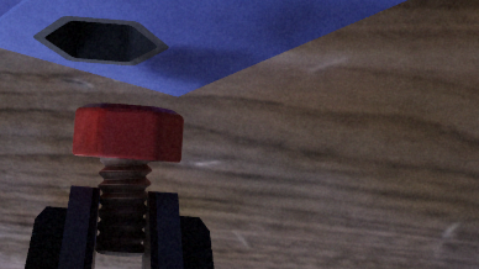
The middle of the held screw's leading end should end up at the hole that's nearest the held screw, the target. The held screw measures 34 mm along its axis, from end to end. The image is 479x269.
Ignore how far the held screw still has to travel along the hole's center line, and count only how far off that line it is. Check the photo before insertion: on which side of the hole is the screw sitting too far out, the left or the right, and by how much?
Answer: The right, 8 mm
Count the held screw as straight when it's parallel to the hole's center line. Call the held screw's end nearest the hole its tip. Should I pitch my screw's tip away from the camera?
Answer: Yes.
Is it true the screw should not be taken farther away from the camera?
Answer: Yes
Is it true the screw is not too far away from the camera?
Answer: No
